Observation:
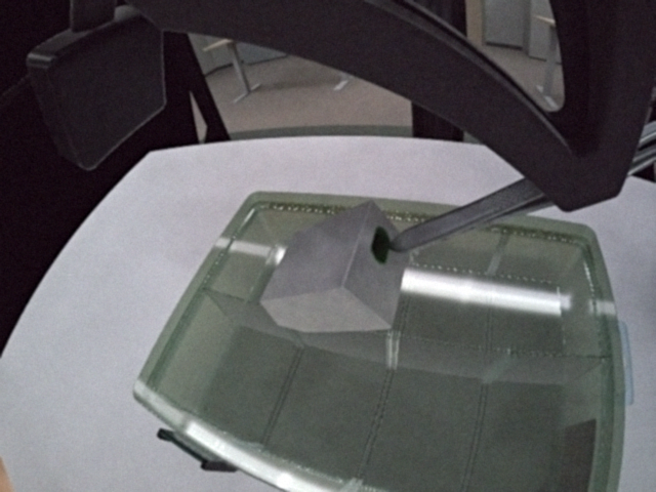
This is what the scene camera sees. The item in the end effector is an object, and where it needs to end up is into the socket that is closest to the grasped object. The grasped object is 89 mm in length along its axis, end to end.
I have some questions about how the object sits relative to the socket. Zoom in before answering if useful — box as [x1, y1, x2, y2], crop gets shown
[350, 180, 500, 330]
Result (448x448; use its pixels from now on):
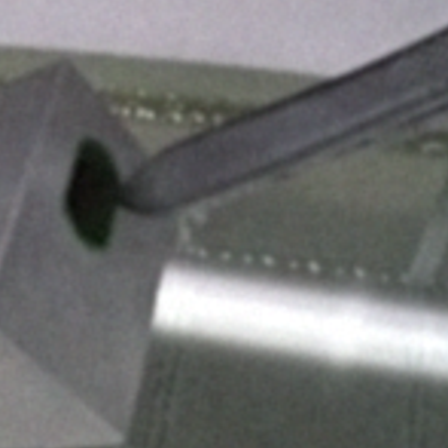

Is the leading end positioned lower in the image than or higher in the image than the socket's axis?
Lower

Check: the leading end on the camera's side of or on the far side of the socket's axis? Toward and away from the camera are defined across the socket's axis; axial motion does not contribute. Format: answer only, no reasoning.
Far side

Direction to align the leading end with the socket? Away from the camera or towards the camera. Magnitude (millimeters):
2.2 mm towards

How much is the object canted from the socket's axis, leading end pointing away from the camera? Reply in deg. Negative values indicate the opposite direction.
2.9

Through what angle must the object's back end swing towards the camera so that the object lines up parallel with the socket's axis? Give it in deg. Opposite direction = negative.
-2.9
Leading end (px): (120, 200)
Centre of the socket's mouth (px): (94, 192)
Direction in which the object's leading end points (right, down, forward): [-0.63, 0.28, 0.73]
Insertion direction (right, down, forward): [-0.68, 0.23, 0.69]
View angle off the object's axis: 55.0°
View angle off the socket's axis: 56.4°
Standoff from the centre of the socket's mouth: 1.3 mm
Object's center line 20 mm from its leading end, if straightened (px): (308, 146)
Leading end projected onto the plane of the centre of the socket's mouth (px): (110, 203)
